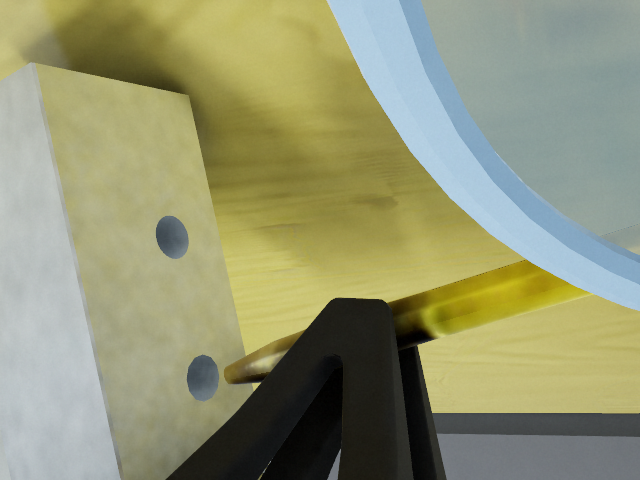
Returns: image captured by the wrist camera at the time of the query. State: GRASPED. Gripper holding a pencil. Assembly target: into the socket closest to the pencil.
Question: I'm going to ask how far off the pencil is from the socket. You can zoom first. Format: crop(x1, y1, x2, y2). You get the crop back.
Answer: crop(140, 310, 300, 470)
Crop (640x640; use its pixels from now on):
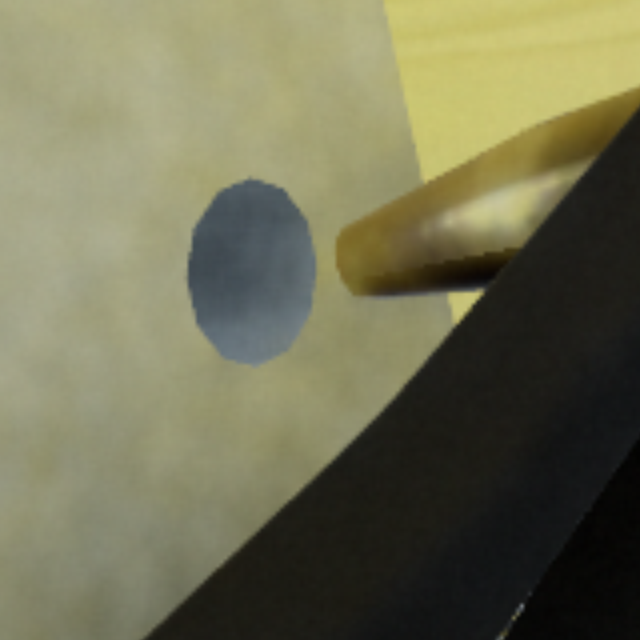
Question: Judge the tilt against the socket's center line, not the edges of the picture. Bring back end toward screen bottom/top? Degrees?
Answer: Toward screen bottom, 9°
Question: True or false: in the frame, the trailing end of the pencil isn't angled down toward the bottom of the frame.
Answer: True
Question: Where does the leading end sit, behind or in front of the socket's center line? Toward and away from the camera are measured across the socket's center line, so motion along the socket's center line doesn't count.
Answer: In front
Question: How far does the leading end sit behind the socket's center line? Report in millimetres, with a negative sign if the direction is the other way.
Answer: -4
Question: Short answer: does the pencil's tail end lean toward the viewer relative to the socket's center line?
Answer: No
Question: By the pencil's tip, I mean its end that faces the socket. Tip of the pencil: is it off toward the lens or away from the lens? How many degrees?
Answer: Toward the lens, 4°
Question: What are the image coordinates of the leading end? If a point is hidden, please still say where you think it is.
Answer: [359, 261]
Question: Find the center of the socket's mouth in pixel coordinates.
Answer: [254, 271]
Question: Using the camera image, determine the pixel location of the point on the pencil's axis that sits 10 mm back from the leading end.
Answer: [488, 222]
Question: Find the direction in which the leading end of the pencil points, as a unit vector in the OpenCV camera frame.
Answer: [-0.86, 0.34, 0.38]
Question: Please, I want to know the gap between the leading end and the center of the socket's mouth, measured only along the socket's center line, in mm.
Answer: 13
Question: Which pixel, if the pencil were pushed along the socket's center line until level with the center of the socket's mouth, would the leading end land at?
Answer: [213, 275]
